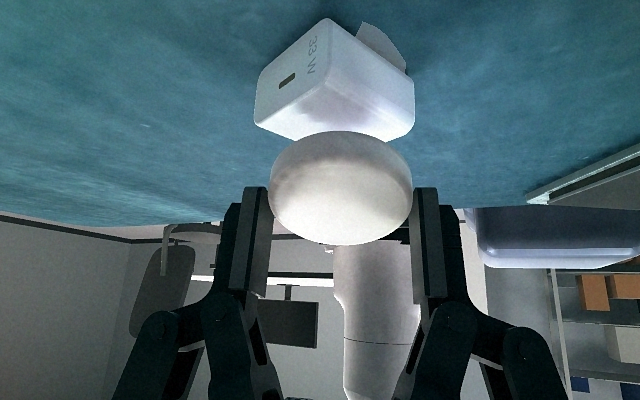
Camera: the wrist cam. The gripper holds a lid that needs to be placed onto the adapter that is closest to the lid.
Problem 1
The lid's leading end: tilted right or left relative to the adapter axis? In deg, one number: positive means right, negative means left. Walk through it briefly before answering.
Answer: Leading end at (340, 185)
10 mm back along its center line: (339, 204)
If it were straight, that would be at (339, 209)
The difference has a component of 0.3 px left
At about 2.6 px/mm, that's 0.3 / 2.6 = 0.1 mm
Its tail end leans asin(0.1 / 10) = 1° that way, so its leading end points right
Answer: +1

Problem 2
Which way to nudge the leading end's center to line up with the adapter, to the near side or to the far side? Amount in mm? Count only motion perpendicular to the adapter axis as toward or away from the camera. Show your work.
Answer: Leading end at (340, 185), adapter at (332, 130)
Gap along the axis ≈ 26.4 mm
Pushed straight on, it lands at (342, 125)
Its miss has a component of 5.8 px to the near side
Scale that way ≈ 1.11 px/mm
Offset = 5.8 / 1.11 = 5.2 mm
Answer: 5.2 mm to the far side

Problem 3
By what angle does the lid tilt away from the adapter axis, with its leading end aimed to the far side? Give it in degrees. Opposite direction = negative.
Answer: +24

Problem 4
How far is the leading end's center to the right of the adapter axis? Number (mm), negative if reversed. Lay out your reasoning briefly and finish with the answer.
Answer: Leading end at (340, 185), adapter at (332, 130)
Gap along the axis ≈ 26.4 mm
Pushed straight on, it lands at (342, 125)
Its miss has a component of 9.3 px right
Scale that way ≈ 2.35 px/mm
Offset = 9.3 / 2.35 = 4.0 mm
Answer: +4.0

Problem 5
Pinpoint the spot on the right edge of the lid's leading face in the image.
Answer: (410, 188)

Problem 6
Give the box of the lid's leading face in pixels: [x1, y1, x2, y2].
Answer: [270, 129, 411, 225]

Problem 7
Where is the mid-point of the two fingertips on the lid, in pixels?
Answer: (338, 204)

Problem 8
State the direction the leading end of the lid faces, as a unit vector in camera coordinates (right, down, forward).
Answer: [0.07, -0.77, 0.63]

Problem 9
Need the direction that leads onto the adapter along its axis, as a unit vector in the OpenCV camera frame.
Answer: [0.05, -0.96, 0.27]
